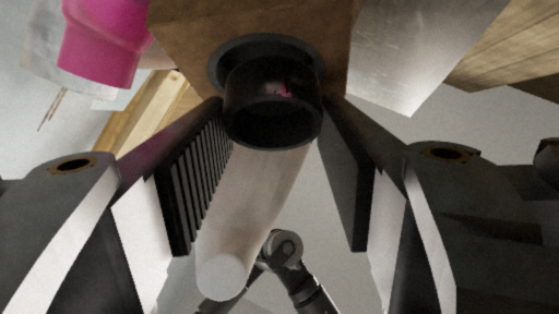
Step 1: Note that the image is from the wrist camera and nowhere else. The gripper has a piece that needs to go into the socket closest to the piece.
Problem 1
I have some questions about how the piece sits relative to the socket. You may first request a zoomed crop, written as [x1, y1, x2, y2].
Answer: [160, 0, 380, 220]
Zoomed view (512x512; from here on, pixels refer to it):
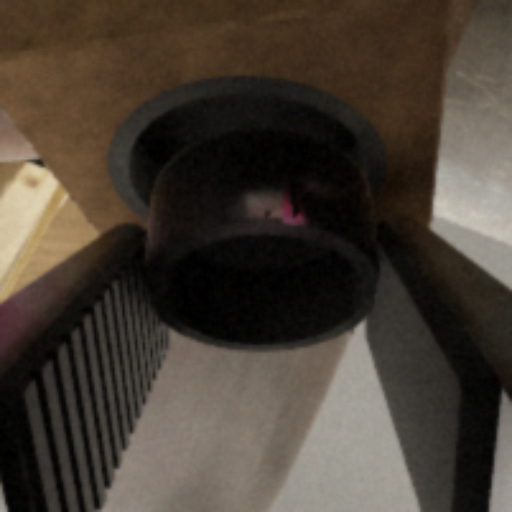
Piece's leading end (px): [262, 205]
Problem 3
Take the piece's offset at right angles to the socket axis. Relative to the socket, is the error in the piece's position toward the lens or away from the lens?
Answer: Away from the lens
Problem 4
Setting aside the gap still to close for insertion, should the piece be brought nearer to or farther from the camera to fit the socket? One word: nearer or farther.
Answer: nearer
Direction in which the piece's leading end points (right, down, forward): [-0.02, -0.89, 0.45]
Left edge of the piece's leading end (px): [153, 205]
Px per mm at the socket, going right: 6.2
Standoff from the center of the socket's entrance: 3.8 mm
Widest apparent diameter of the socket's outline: 239 px
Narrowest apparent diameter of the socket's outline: 147 px
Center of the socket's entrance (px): [248, 179]
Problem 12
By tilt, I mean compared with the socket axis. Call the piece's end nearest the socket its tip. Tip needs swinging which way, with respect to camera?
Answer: Toward the camera.
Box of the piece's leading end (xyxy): [152, 122, 371, 268]
